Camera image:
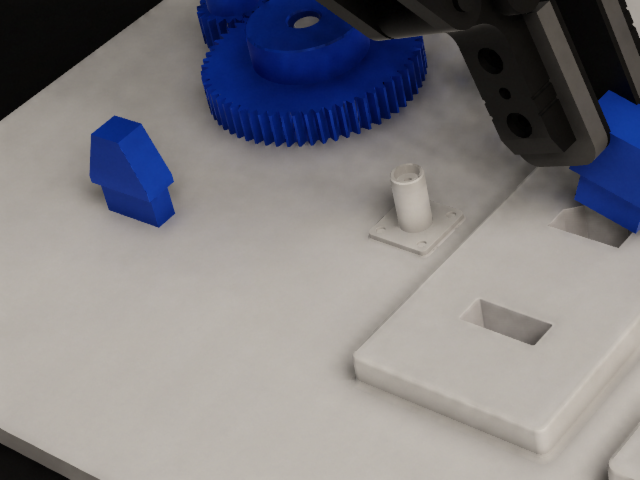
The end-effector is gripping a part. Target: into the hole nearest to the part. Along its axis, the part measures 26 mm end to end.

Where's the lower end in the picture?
(613, 206)
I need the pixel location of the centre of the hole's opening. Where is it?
(594, 223)
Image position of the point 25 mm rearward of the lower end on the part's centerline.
(635, 128)
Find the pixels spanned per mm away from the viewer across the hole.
2.7
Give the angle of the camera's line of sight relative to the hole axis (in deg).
52°
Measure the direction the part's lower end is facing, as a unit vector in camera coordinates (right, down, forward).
[-0.06, 0.66, 0.75]
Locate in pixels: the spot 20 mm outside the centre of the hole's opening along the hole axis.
(587, 153)
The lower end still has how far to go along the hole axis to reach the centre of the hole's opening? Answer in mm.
2.9 mm
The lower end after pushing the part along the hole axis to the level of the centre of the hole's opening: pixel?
(614, 216)
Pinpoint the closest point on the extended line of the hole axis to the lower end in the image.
(593, 213)
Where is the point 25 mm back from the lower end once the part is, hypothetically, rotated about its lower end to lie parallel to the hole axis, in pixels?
(605, 117)
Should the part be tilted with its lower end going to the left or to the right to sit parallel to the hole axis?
Right
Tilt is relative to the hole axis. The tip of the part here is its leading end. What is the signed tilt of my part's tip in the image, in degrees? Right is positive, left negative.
-14°
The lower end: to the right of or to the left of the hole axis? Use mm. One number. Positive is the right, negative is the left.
4.7
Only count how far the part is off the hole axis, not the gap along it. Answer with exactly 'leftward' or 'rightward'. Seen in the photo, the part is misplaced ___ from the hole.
rightward
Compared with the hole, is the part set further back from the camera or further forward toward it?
Further back
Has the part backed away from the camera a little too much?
Yes
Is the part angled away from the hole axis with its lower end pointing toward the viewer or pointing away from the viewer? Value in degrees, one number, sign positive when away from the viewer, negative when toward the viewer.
10
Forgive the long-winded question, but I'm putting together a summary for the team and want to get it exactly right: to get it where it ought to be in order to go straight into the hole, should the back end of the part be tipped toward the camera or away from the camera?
Away
